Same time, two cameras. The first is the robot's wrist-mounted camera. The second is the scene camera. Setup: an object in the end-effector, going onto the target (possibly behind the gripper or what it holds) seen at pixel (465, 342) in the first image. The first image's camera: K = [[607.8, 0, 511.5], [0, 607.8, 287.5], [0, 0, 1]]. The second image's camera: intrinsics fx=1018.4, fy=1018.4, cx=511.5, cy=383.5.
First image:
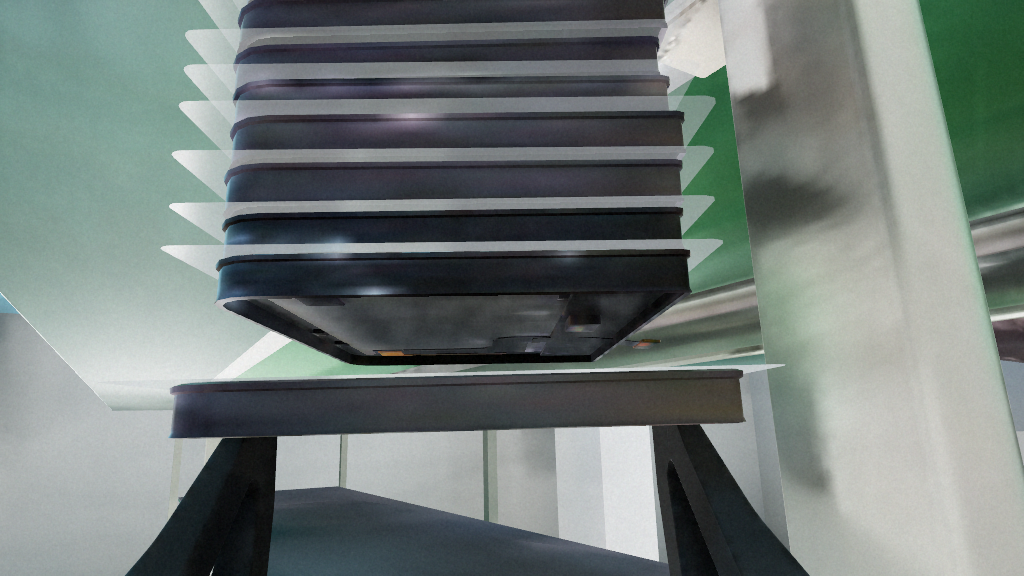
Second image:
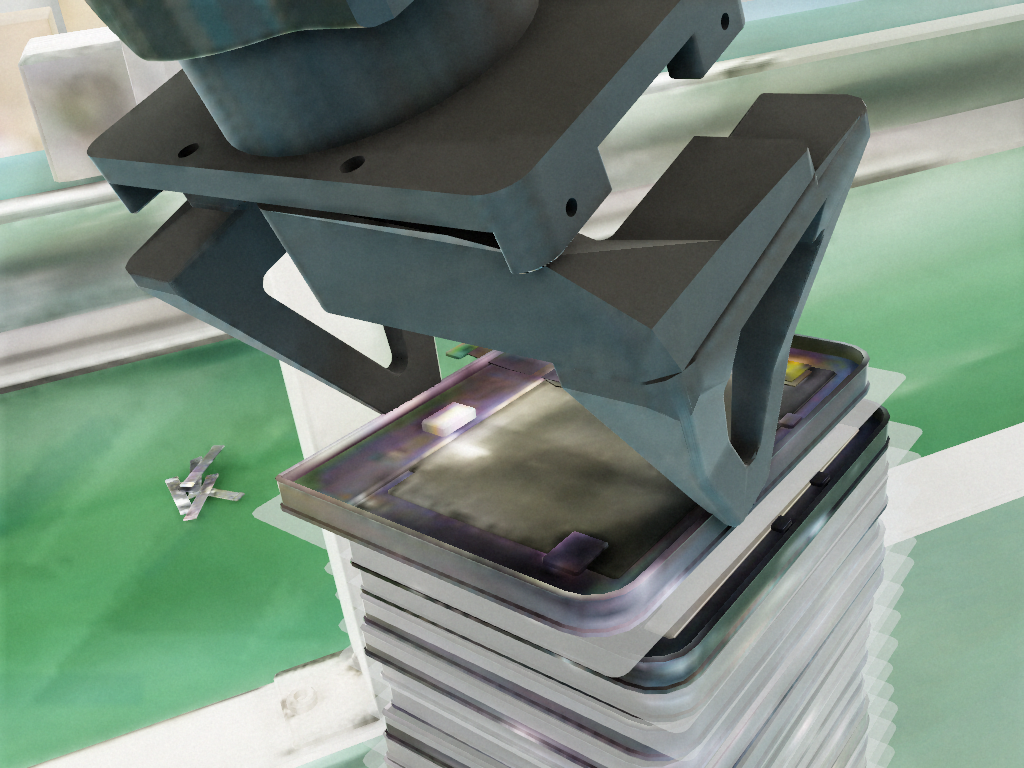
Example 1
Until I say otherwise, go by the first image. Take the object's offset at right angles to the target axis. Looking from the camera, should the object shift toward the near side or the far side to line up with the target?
Far side
